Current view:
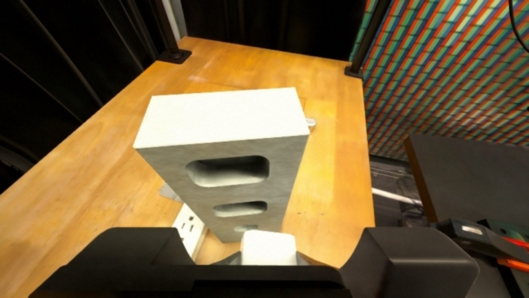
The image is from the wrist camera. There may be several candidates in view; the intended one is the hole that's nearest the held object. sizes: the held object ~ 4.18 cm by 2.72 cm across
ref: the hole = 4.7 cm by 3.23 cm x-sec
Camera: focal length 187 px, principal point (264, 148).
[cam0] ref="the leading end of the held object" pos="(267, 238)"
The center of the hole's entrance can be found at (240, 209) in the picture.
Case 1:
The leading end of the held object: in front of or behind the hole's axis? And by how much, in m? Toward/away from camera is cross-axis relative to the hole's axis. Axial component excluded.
Can't tell exactly from this view: probably between 0.0010 m in front and 0.0100 m behind. I'd look again from closer, or from another side.

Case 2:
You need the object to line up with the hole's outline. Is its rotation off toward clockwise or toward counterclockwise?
It's off toward clockwise.

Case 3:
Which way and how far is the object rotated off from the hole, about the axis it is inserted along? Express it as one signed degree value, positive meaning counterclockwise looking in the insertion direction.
-16°

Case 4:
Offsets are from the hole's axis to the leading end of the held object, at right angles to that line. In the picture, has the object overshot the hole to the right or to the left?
It has overshot to the right.

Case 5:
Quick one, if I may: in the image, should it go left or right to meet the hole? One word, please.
left

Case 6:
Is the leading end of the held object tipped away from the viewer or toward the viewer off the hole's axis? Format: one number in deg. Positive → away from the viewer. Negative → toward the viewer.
10

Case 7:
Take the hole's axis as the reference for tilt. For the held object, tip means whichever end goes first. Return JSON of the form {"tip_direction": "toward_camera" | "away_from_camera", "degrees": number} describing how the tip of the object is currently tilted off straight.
{"tip_direction": "away_from_camera", "degrees": 10}

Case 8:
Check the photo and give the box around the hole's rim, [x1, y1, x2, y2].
[211, 200, 267, 216]

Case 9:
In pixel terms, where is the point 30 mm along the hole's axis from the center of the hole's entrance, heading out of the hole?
(241, 247)

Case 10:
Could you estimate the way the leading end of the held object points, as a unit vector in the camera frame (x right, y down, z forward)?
[0.01, -0.69, 0.72]

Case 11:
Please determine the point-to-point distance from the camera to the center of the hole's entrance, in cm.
17.3 cm

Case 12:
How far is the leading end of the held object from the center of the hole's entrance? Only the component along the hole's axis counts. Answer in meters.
0.0251 m

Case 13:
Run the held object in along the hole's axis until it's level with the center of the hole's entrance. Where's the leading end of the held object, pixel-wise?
(264, 208)

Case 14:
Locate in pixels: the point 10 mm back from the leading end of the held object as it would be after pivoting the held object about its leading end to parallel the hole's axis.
(269, 252)

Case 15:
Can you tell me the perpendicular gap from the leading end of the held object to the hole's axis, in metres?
0.0214
